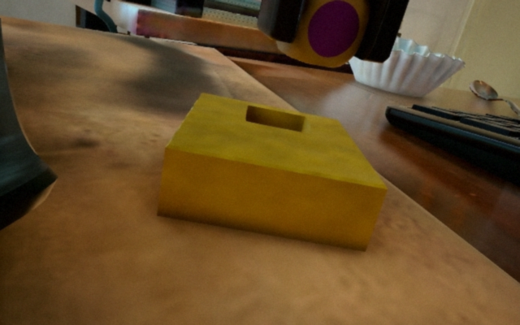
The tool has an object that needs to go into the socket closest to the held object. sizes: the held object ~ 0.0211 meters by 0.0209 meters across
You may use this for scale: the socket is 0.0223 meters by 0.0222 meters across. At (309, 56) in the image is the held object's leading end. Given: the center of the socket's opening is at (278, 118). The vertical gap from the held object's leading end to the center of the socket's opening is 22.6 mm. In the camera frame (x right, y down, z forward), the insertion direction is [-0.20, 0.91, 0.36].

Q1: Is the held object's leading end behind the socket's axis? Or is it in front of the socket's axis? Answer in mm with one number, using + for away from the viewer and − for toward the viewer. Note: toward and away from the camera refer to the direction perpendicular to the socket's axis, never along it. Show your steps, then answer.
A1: Bottom at (309, 56), socket at (278, 118)
Gap along the axis ≈ 22.6 mm
Pushed straight in, it lands at (292, 126)
Its miss has a component of 4.0 px toward the viewer
Scale that way ≈ 0.75 px/mm
Offset = 4.0 / 0.75 = 5.3 mm
=> -5.3
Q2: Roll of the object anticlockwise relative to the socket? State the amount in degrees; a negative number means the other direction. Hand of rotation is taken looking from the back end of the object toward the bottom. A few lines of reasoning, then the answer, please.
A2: Across its bottom, its midline runs from (278, 50) to (339, 61)
Matched to the socket, that would run from (277, 48) to (341, 64)
So it's rolled about 15° anticlockwise
=> +15
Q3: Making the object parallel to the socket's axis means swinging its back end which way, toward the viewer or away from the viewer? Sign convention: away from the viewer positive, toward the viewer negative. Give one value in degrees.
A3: +7
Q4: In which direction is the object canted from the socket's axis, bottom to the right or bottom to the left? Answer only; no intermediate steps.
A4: left
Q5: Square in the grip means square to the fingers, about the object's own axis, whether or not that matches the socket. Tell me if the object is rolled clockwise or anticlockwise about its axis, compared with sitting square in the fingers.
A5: anticlockwise
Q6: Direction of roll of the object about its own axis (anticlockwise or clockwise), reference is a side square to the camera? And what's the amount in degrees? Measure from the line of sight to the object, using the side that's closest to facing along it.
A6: anticlockwise, 24 degrees
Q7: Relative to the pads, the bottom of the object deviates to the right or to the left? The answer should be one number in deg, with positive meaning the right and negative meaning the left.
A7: 0
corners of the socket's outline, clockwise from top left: (247, 104), (305, 116), (314, 134), (245, 121)
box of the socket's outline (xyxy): [245, 104, 314, 134]
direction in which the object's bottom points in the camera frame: [-0.23, 0.85, 0.48]
